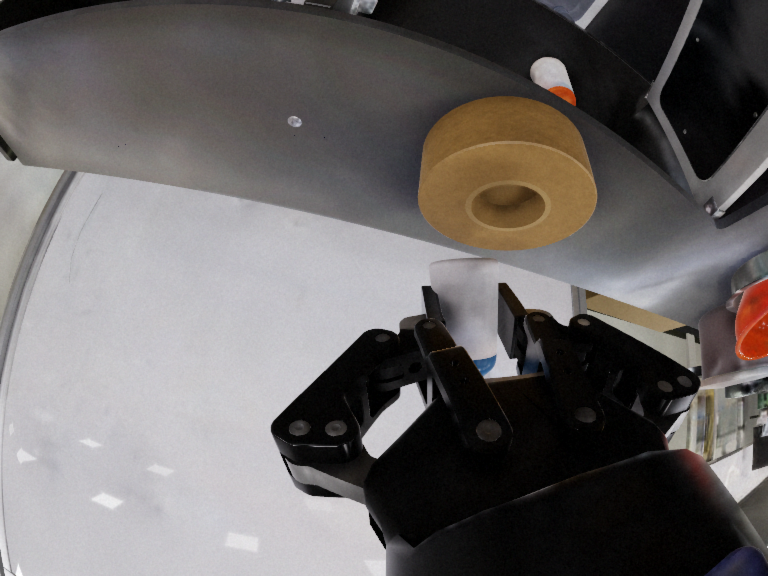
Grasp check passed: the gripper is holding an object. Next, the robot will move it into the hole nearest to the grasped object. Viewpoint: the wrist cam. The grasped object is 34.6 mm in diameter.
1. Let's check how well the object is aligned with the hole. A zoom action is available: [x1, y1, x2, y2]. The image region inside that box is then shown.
[290, 120, 560, 390]
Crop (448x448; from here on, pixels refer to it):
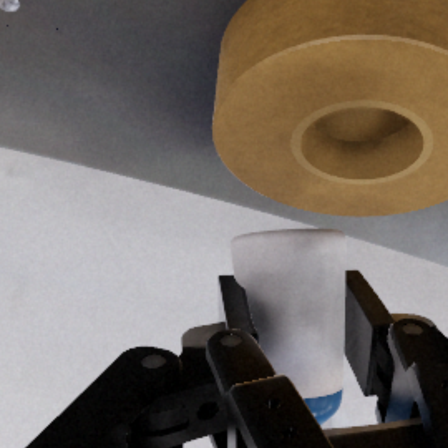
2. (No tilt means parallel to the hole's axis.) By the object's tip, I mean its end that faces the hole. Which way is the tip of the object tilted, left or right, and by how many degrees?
Left, 4.8 degrees
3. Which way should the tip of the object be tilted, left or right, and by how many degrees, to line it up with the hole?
Right, 4.8 degrees
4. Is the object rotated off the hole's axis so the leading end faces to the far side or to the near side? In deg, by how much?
Near side, 21.9 deg
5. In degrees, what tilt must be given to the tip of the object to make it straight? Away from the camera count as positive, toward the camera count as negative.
+21.9°
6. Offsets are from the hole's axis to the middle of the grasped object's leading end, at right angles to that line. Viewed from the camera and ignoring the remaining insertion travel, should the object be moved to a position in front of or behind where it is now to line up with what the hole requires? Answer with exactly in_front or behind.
in_front
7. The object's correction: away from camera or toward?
Toward the camera.
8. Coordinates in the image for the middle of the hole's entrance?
(362, 146)
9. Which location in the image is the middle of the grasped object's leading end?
(287, 233)
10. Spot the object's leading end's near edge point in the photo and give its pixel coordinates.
(285, 228)
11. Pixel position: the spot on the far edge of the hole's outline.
(359, 179)
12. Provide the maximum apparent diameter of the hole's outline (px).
123 px
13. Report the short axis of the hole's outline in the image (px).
73 px
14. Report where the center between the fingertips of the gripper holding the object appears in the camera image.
(286, 301)
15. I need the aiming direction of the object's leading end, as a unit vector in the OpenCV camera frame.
[-0.05, -1.00, 0.01]
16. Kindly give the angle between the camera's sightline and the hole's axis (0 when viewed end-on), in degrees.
54.8 deg
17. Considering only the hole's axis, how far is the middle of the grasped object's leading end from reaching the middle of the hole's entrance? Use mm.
20 mm
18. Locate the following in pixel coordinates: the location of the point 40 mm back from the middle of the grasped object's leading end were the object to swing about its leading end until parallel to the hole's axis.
(279, 367)
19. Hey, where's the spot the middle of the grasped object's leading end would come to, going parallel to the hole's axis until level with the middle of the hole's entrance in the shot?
(289, 177)
